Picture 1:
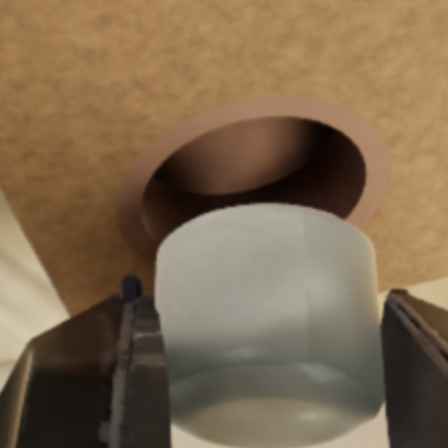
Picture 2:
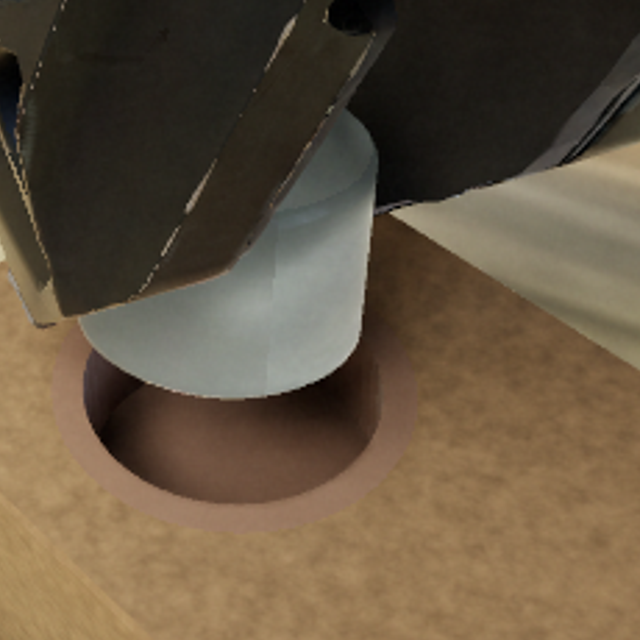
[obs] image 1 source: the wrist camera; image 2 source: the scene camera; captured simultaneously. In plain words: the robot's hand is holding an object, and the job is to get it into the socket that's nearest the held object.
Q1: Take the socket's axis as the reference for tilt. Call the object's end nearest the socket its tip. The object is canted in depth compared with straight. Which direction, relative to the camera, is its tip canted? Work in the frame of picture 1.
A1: Toward the camera
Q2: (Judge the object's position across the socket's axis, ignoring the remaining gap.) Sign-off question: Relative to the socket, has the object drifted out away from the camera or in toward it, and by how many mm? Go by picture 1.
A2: Out away from the camera, 2 mm
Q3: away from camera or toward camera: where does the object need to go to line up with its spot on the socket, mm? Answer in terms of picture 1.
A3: toward camera, 2 mm
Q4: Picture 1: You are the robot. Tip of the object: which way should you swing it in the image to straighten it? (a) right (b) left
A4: b
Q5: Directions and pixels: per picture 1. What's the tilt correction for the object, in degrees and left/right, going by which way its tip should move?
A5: 11.1° left
